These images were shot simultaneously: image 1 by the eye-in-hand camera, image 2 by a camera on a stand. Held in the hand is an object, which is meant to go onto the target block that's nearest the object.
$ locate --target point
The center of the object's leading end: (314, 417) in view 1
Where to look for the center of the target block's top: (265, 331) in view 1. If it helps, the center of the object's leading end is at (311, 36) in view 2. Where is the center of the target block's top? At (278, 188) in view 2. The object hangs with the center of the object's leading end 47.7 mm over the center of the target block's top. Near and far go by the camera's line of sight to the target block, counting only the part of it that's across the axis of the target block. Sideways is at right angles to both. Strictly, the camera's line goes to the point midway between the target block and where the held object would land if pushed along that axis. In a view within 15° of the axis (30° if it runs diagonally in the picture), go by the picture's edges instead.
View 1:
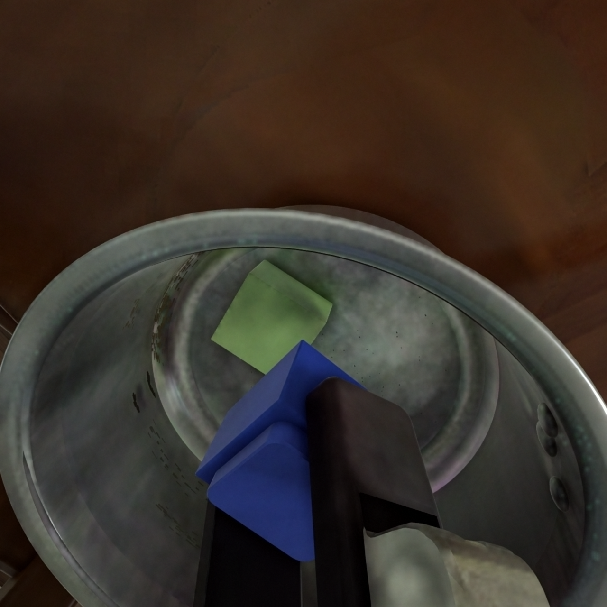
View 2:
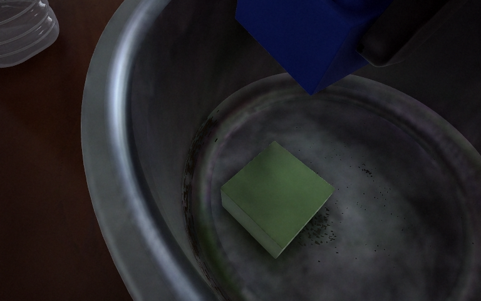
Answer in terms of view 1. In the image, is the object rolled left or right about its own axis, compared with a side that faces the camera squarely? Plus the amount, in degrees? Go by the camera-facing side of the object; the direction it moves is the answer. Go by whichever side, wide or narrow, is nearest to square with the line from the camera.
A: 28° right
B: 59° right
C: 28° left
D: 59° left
A
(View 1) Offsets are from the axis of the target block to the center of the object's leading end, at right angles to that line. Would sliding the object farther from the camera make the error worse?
No
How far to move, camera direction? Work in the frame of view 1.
11.0 mm away from the camera.
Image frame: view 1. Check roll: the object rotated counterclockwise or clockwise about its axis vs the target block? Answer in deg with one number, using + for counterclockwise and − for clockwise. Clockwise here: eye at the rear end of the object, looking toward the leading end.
-8
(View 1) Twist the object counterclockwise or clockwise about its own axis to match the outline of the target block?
Counterclockwise
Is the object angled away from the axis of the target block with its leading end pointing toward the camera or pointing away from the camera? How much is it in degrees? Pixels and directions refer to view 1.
8° toward
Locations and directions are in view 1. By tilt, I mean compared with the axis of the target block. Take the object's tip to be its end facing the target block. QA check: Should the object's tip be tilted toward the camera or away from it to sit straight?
The tip should be tilted 8° away from the camera.
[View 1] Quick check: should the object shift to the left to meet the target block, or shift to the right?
It should shift to the left.
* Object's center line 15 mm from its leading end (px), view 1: (300, 469)
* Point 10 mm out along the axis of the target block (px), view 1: (258, 344)
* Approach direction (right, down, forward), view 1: [0.18, -0.35, 0.92]
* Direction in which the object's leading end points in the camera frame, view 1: [0.22, -0.48, 0.85]
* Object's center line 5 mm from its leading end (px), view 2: (318, 21)
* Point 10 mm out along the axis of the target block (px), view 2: (282, 176)
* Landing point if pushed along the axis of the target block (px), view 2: (283, 135)
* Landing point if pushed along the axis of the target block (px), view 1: (335, 332)
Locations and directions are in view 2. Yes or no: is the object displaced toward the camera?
No
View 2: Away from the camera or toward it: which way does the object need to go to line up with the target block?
toward
